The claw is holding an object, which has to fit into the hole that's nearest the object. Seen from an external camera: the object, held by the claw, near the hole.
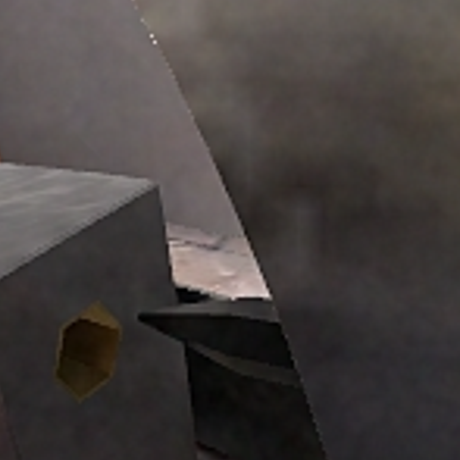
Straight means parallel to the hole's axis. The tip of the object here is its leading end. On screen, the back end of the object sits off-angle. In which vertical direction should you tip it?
Down
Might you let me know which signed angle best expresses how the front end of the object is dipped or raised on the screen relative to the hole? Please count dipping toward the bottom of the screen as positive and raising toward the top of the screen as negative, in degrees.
+6°
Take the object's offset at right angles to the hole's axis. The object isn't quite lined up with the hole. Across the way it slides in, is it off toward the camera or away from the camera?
away
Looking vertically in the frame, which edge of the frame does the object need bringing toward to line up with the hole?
The bottom edge
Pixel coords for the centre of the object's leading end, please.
[139, 316]
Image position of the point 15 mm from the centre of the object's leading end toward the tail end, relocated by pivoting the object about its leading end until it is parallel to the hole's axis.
[253, 352]
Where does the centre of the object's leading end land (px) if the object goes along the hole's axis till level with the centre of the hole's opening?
[117, 309]
